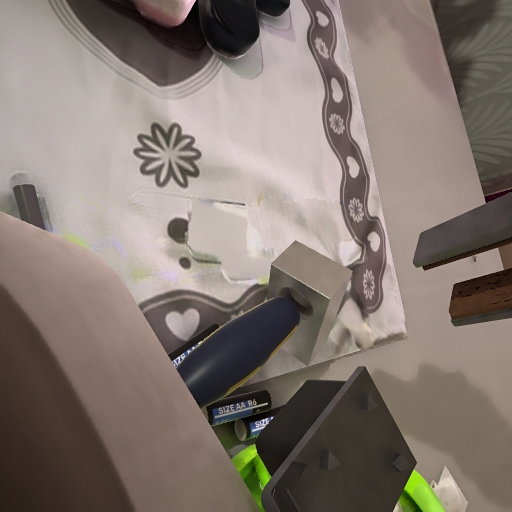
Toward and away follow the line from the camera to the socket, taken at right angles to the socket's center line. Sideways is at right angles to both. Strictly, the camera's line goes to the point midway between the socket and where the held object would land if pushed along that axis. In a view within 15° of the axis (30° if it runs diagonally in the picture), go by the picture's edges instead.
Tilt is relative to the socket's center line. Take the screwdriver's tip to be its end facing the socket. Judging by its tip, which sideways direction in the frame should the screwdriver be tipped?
Left
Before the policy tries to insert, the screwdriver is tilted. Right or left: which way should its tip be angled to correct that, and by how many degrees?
Left, 8.5 degrees
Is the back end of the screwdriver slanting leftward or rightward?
It slants leftward.
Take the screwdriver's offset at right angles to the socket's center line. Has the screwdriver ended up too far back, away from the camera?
No
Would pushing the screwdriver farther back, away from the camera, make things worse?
No
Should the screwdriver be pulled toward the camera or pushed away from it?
pushed
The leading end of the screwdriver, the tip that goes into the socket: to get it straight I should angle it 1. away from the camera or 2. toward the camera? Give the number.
2
